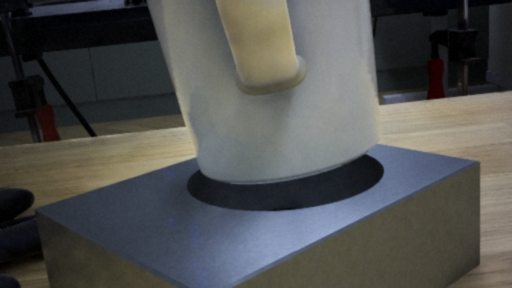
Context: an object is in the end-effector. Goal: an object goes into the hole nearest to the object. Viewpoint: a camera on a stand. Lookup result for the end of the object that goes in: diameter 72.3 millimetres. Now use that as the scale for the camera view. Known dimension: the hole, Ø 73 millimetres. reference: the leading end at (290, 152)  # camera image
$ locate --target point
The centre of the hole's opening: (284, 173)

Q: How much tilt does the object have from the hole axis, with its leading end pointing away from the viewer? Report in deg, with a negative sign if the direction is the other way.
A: -1
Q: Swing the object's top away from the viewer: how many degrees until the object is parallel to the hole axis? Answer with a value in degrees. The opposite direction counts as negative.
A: -1
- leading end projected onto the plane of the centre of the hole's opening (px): (291, 170)
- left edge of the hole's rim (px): (187, 181)
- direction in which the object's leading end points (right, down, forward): [0.20, 0.95, 0.25]
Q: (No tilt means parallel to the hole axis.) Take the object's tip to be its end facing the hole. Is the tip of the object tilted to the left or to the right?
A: The tip is tilted to the right.
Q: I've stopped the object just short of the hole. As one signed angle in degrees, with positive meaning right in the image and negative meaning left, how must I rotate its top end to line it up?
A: 6°
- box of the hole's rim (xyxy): [187, 145, 383, 211]
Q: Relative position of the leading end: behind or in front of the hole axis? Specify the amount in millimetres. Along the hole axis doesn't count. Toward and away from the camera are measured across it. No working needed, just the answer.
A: 4 mm behind
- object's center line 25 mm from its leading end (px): (277, 88)
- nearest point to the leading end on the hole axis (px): (282, 156)
